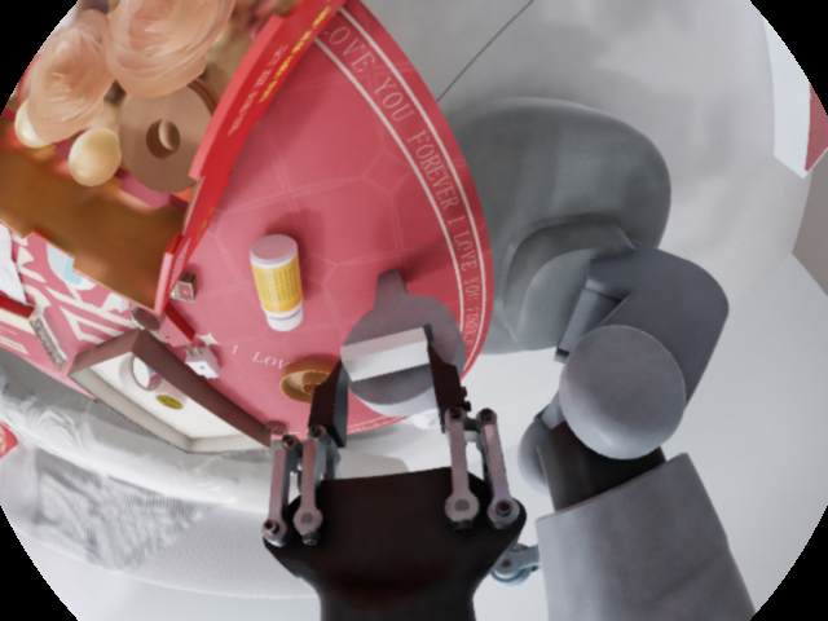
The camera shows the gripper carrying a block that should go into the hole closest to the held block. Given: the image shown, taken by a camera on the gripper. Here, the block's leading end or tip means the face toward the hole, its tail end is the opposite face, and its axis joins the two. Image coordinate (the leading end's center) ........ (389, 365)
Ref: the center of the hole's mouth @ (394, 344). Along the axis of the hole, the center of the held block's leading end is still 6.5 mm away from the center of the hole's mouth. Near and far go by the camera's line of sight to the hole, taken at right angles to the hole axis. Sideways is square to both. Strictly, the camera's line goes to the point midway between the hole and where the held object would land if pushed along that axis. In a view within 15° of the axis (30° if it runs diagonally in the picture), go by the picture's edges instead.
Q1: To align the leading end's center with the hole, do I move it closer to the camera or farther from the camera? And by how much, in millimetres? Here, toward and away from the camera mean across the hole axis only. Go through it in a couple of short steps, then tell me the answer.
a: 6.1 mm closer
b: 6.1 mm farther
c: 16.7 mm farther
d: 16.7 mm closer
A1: Leading end at (389, 365), hole at (394, 344)
Gap along the axis ≈ 6.5 mm
Pushed straight in, it lands at (393, 370)
Its miss has a component of 19.7 px closer to the camera
Scale that way ≈ 1.18 px/mm
Offset = 19.7 / 1.18 = 16.7 mm
Answer: c

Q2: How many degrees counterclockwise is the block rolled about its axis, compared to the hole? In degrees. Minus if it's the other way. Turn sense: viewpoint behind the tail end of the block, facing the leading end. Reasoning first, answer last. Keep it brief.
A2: Across its leading end, its midline runs from (351, 374) to (428, 356)
Matched to the hole, that would run from (351, 371) to (429, 358)
So it's rolled about 5° counterclockwise
Answer: 5

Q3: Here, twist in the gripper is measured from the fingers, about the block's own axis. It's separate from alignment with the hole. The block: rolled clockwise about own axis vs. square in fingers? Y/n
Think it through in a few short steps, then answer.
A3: Across its leading end, its midline runs from (351, 374) to (428, 356)
Square in the fingers, that would run from (351, 371) to (429, 359)
So it's rolled about 6° counterclockwise
Answer: No

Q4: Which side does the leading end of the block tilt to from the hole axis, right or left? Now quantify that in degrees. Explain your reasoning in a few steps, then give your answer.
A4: Leading end at (389, 365)
20 mm back along its center line: (383, 346)
If it were straight, that would be at (375, 349)
The difference has a component of 8.2 px right
At about 1.73 px/mm, that's 8.2 / 1.73 = 4.7 mm
Its tail end leans asin(4.7 / 20) = 14° that way, so its leading end points left
Answer: Left, 14 deg
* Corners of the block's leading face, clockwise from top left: (350, 367), (426, 349), (430, 362), (352, 381)
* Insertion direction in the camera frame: [0.35, 0.60, 0.72]
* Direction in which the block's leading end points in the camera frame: [0.12, 0.69, 0.71]
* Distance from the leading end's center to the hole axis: 20.2 mm
